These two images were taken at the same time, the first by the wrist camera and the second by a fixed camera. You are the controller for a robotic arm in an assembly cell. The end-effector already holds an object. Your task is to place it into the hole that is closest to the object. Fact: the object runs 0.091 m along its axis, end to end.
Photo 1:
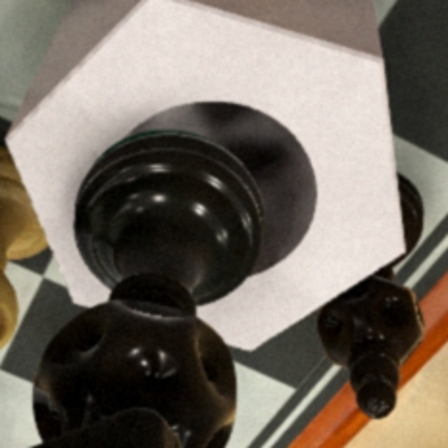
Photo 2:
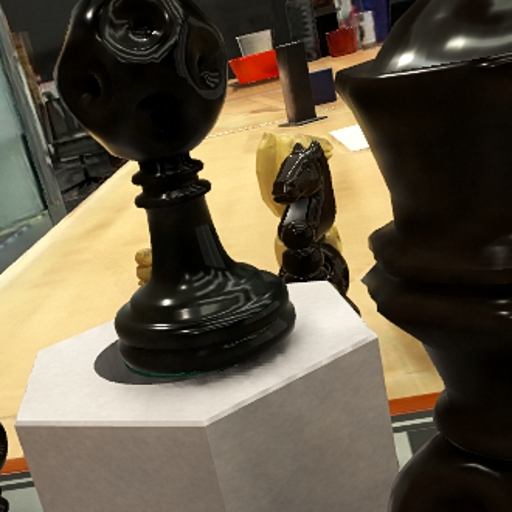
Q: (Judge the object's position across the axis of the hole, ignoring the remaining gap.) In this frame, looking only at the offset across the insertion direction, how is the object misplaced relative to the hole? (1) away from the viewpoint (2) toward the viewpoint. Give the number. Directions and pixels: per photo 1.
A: 1
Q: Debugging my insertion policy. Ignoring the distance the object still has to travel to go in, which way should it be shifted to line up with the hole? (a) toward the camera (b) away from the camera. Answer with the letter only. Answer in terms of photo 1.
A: a
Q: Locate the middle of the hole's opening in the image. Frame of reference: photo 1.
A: (208, 198)
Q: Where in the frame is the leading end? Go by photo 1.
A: (169, 212)
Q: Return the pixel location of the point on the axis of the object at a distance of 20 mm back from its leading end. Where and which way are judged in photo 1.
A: (156, 283)
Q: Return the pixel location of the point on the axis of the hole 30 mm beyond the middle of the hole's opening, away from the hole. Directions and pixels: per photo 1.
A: (193, 310)
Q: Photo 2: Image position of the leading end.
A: (209, 340)
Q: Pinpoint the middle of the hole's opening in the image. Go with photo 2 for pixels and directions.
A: (187, 343)
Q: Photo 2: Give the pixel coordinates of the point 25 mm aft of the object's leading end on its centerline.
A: (174, 201)
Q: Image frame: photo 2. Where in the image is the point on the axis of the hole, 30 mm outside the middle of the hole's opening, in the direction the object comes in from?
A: (147, 181)
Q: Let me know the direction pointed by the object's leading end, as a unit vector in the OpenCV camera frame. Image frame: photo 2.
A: [0.23, 0.90, 0.36]
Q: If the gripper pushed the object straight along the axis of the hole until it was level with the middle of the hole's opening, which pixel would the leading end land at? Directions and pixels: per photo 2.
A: (211, 348)
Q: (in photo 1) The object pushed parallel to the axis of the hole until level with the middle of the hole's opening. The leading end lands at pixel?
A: (170, 207)
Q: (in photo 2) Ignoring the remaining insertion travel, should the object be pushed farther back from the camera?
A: Yes.
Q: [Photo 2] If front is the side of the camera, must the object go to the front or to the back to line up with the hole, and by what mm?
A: To the back, 6 mm.
